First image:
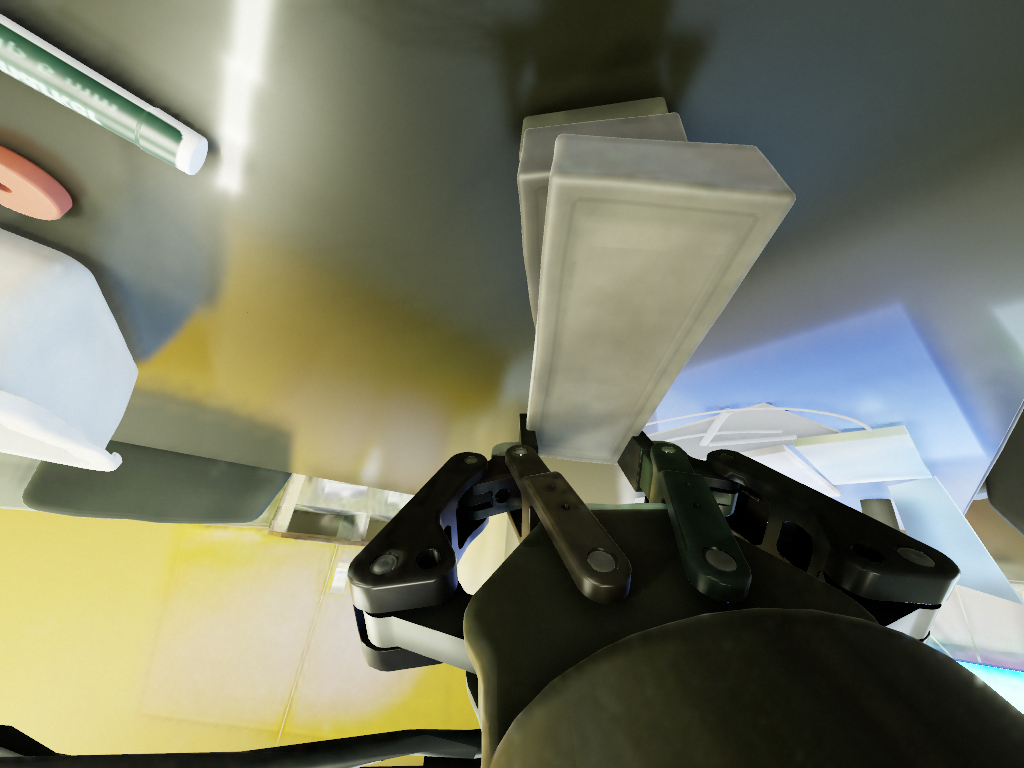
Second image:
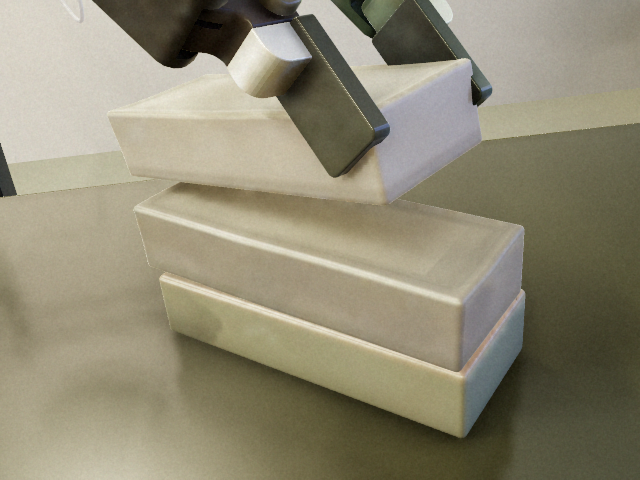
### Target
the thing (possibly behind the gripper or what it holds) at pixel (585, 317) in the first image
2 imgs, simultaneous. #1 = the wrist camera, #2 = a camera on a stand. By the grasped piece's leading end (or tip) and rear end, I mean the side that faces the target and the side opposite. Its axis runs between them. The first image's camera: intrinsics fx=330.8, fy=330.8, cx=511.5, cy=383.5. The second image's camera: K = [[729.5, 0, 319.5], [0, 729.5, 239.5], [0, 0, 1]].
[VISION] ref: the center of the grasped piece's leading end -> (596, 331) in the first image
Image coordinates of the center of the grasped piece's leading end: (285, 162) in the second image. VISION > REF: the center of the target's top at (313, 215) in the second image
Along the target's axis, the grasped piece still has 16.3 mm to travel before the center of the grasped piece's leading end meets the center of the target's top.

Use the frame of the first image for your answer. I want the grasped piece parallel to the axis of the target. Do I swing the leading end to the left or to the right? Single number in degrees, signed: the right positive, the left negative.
1
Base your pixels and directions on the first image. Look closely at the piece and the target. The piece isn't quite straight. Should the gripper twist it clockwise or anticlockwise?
anticlockwise
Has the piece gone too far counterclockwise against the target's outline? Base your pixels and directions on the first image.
No
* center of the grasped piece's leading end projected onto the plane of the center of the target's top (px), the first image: (595, 299)
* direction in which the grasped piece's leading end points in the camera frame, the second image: [0.24, 0.89, 0.39]
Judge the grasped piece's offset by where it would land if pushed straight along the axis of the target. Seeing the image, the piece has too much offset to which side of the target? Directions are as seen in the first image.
The right
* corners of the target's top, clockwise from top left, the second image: (128, 208), (217, 158), (526, 223), (459, 302)
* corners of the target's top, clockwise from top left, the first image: (511, 175), (695, 157), (621, 384), (540, 384)
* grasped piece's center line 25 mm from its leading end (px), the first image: (600, 381)
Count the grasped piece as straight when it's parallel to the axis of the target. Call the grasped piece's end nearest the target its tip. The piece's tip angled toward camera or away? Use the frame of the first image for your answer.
away
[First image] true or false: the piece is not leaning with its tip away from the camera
false
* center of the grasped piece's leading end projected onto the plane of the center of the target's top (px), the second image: (291, 204)
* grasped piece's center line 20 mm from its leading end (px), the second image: (270, 105)
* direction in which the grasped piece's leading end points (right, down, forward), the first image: [0.11, -0.79, 0.60]
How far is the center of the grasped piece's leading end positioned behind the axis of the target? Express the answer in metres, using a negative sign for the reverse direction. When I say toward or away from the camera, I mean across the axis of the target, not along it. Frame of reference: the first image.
-0.0114
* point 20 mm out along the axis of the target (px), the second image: (307, 161)
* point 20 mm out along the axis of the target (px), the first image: (586, 355)
